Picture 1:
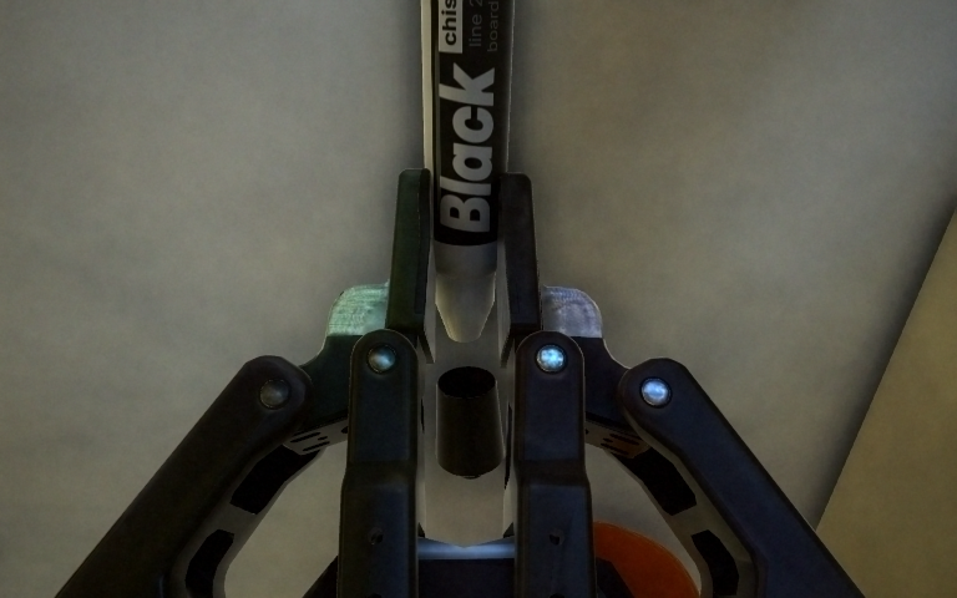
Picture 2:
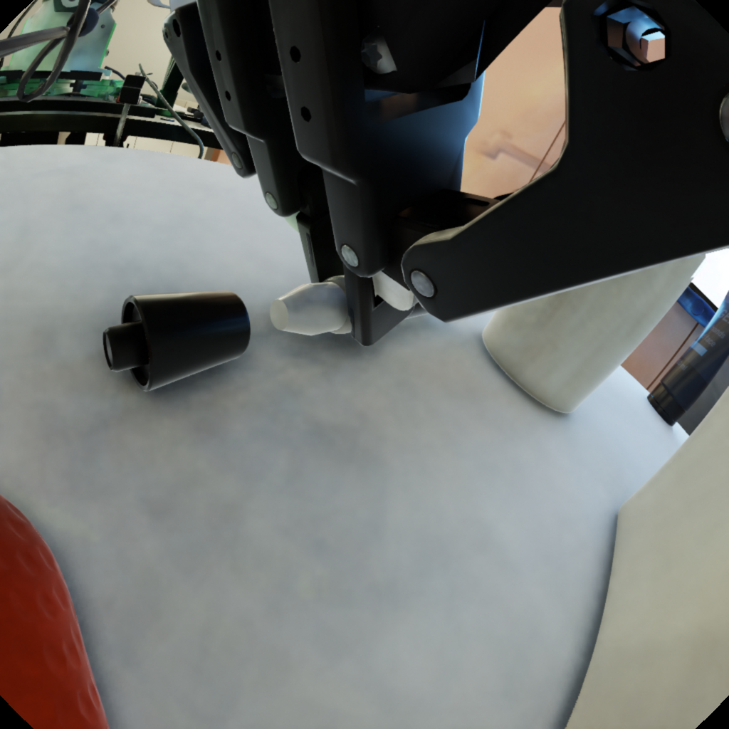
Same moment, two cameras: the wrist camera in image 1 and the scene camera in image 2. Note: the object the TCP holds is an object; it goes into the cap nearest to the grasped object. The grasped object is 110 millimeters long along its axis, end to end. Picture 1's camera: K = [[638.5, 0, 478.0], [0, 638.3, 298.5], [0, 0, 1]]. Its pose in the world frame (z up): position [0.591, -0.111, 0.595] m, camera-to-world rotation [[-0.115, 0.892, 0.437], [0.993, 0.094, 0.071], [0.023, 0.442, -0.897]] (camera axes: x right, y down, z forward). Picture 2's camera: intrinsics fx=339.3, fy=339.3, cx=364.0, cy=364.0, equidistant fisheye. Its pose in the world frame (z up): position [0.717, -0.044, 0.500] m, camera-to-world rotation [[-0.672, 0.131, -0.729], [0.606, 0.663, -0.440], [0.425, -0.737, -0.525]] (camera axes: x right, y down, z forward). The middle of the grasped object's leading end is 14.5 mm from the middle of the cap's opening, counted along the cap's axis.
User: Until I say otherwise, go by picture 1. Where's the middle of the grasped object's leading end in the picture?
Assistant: (464, 333)

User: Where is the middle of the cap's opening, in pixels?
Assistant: (466, 381)

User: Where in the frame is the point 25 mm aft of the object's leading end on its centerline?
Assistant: (465, 241)

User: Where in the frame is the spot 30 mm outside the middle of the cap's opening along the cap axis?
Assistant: (461, 276)

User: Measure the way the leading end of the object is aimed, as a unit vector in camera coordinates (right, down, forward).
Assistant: [-0.02, 0.87, 0.49]

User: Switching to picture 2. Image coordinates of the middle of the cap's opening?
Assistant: (231, 324)

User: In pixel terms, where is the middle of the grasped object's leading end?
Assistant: (278, 314)

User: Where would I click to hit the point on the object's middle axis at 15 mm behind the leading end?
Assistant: (320, 307)

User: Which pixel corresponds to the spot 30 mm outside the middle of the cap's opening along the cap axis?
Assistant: (318, 309)

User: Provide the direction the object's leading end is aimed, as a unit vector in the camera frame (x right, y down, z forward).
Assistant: [-0.63, 0.23, -0.74]

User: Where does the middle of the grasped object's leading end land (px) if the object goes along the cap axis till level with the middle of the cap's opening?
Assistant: (231, 323)

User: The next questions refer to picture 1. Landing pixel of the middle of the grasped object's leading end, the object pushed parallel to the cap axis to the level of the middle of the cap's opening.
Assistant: (466, 382)

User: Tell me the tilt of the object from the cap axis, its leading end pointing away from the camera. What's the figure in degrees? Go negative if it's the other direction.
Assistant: 3.3

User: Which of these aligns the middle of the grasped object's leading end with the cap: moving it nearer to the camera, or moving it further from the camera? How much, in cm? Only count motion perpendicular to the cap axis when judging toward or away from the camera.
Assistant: 0.0 cm

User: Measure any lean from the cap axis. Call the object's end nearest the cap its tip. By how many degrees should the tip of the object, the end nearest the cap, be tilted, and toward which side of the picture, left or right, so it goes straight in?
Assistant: 3.0° to the right

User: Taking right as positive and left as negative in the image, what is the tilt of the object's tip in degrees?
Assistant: -3.0°

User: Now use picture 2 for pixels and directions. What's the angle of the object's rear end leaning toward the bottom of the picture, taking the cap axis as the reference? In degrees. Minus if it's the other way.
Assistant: -0.5

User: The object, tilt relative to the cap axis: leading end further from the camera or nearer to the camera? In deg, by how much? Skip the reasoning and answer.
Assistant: 4.4° further

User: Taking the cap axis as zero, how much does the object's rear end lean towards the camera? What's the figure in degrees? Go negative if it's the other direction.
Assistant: 4.4
